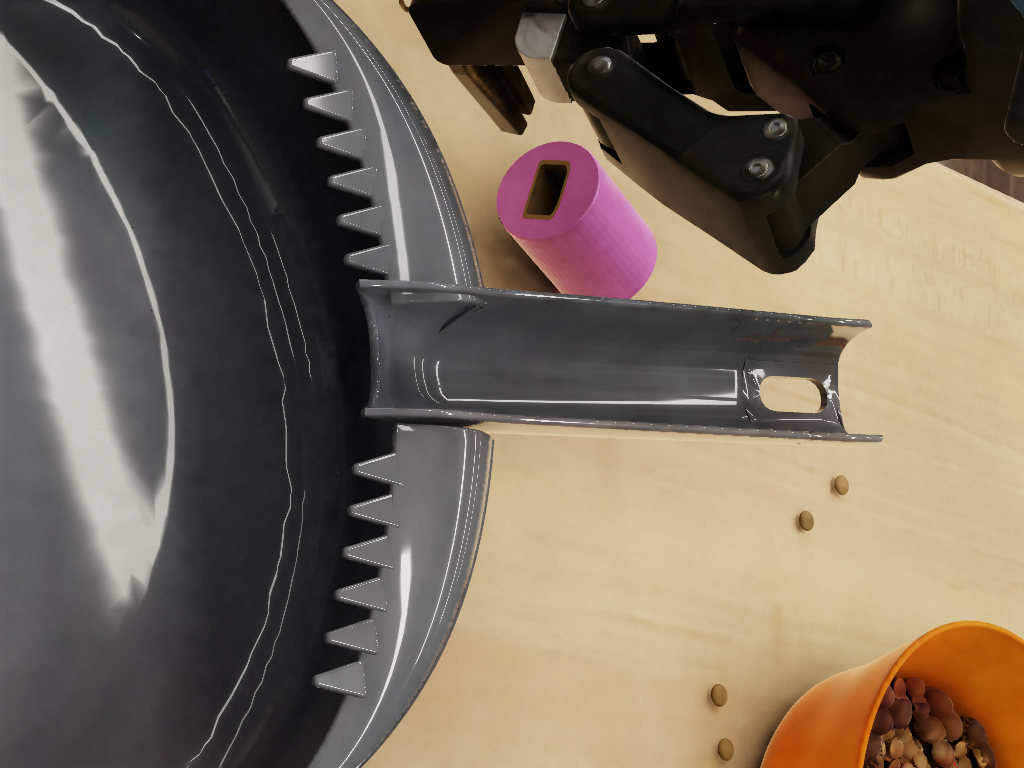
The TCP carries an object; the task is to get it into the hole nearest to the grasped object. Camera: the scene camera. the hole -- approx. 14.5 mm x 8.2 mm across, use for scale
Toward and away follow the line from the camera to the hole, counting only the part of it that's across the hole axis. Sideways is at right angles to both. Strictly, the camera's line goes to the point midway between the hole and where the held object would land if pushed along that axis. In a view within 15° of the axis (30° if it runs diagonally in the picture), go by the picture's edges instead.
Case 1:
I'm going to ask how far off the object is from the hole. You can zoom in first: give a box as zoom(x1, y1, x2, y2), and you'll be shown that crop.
zoom(440, 40, 650, 250)
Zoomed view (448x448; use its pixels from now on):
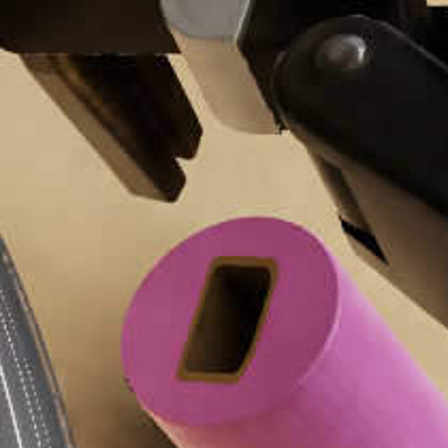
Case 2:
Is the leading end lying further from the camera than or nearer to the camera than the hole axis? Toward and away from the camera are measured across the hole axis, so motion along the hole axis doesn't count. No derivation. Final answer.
nearer
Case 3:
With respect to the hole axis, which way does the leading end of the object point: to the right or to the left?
left
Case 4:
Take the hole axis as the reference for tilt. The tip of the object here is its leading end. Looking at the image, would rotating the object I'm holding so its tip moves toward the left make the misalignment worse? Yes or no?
Yes
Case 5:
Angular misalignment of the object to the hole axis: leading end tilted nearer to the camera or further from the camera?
further
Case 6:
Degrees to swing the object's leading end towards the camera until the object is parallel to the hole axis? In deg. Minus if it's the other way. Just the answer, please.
+4
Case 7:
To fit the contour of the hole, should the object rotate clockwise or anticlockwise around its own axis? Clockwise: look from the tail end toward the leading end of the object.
anticlockwise
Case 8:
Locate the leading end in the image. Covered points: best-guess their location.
(168, 170)
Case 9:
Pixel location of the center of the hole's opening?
(228, 319)
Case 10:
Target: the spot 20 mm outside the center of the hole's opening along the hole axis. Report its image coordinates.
(156, 231)
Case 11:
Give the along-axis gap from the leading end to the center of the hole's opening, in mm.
32.5 mm
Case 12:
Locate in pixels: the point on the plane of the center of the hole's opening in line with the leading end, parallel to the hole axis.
(285, 315)
